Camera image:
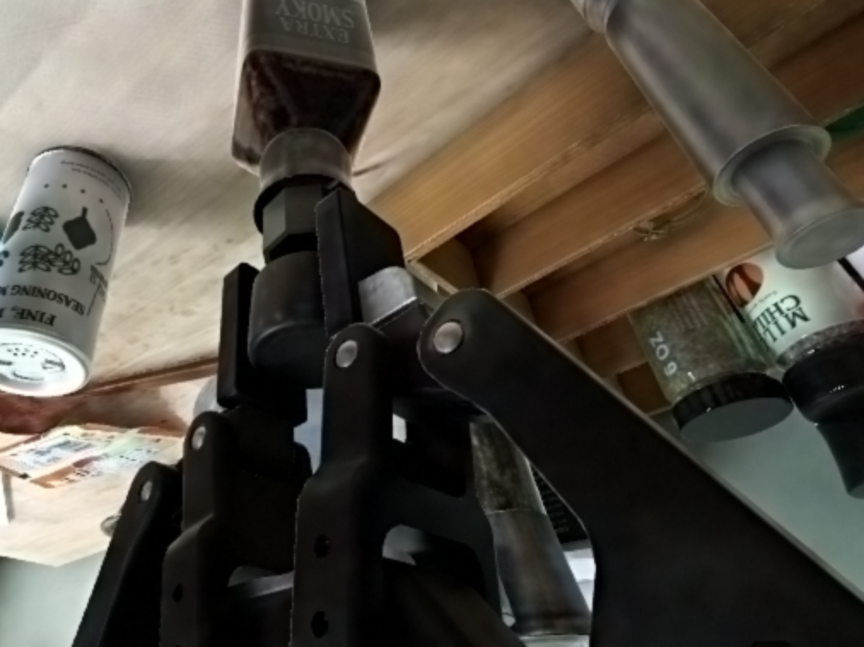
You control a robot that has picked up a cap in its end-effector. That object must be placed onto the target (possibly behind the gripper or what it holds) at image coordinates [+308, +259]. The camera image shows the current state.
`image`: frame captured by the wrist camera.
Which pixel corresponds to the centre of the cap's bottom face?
(311,291)

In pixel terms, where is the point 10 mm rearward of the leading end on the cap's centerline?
(312,326)

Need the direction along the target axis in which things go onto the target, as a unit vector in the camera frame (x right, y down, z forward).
[-0.03, -0.79, 0.61]

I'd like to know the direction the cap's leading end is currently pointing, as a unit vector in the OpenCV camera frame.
[-0.02, -0.78, 0.62]

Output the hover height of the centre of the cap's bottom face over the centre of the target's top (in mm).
7.6

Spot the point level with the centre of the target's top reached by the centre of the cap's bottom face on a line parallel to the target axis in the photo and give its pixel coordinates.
(309,266)

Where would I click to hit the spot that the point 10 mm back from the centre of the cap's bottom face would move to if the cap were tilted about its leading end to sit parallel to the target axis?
(312,326)

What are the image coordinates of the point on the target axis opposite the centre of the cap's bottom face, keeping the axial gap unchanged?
(310,284)

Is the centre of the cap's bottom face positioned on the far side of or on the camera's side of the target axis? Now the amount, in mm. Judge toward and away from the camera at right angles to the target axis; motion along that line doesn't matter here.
2.5 mm to the far side

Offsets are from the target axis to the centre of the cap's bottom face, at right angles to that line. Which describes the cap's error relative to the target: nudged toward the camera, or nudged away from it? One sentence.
It's nudged away from the camera.
